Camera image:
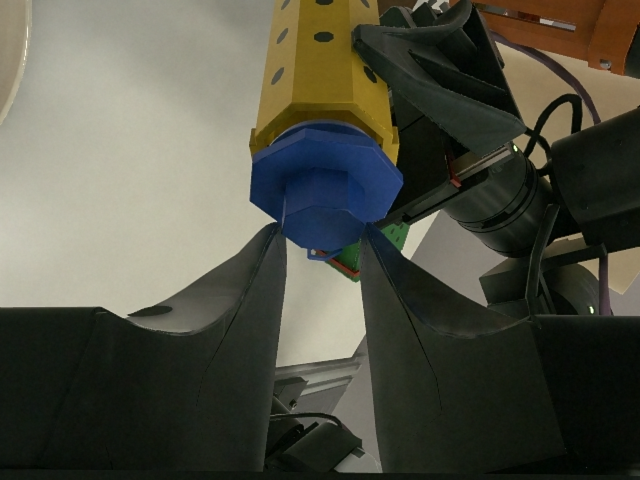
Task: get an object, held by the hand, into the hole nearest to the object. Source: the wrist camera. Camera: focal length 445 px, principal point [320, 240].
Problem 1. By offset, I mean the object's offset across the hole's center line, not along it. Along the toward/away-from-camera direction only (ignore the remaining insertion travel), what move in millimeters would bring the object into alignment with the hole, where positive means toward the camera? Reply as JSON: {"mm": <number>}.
{"mm": -5.0}
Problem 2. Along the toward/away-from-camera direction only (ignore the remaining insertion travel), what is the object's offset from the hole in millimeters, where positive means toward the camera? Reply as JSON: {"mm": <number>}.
{"mm": 5.0}
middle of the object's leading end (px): [324, 157]
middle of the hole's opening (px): [323, 157]
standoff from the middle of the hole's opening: 5.0 mm
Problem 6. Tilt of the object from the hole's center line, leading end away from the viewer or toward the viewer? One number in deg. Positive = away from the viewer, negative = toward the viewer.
-5
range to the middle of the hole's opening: 15.8 cm
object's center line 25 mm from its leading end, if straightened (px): [323, 215]
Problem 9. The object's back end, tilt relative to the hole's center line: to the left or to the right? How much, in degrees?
0°
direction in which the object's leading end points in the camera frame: [0.02, -0.86, 0.52]
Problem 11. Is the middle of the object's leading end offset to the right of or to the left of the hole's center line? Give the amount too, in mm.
right, 0.2 mm
